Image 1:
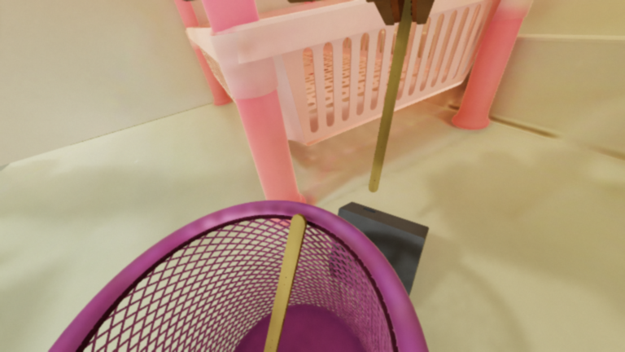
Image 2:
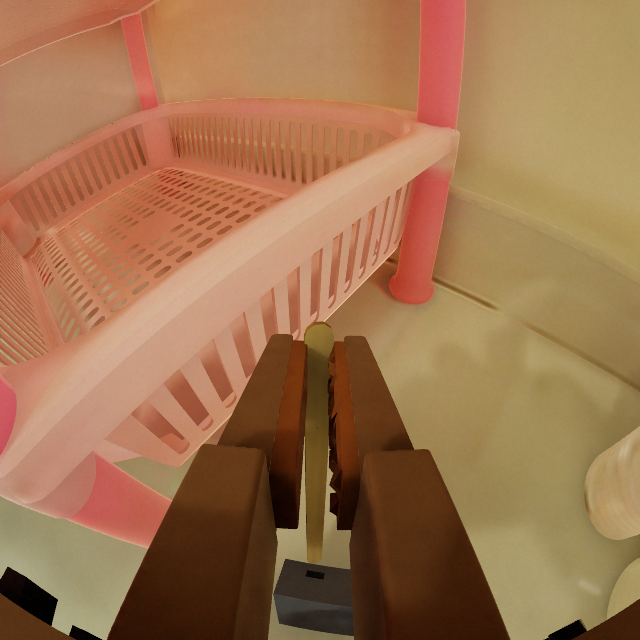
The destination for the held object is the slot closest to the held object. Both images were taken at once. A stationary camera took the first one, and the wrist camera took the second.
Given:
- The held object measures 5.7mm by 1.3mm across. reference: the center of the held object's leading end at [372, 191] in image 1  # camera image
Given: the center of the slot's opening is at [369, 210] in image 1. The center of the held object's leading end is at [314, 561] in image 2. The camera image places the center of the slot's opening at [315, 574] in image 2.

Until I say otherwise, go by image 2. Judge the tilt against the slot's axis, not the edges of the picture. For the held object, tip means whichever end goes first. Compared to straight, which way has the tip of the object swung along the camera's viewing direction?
Away from the camera

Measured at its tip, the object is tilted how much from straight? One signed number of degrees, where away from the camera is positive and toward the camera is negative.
+8°

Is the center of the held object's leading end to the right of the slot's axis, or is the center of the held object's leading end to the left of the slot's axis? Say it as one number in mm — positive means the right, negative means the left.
-0.6

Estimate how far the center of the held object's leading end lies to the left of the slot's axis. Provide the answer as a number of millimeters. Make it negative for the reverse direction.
0.6

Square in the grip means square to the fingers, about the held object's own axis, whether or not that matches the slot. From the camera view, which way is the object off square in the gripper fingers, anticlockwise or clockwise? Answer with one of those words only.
anticlockwise

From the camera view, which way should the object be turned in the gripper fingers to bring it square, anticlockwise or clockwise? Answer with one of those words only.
clockwise

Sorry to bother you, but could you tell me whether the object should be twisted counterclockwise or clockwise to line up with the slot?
Clockwise

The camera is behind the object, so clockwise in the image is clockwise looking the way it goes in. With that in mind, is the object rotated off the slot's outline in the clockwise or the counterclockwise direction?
It's rotated off in the counterclockwise direction.

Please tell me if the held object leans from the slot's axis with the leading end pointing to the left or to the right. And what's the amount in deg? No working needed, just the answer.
0 deg

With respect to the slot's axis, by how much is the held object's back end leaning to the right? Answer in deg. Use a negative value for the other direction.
0
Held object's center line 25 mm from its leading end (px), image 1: [379, 153]
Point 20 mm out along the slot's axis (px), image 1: [375, 180]
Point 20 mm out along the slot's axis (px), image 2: [316, 552]
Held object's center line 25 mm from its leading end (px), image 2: [314, 535]
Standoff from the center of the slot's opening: 12.2 mm
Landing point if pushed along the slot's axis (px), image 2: [313, 574]
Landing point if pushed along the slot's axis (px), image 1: [368, 210]

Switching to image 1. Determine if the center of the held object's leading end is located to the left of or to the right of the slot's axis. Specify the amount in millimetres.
0.5 mm left
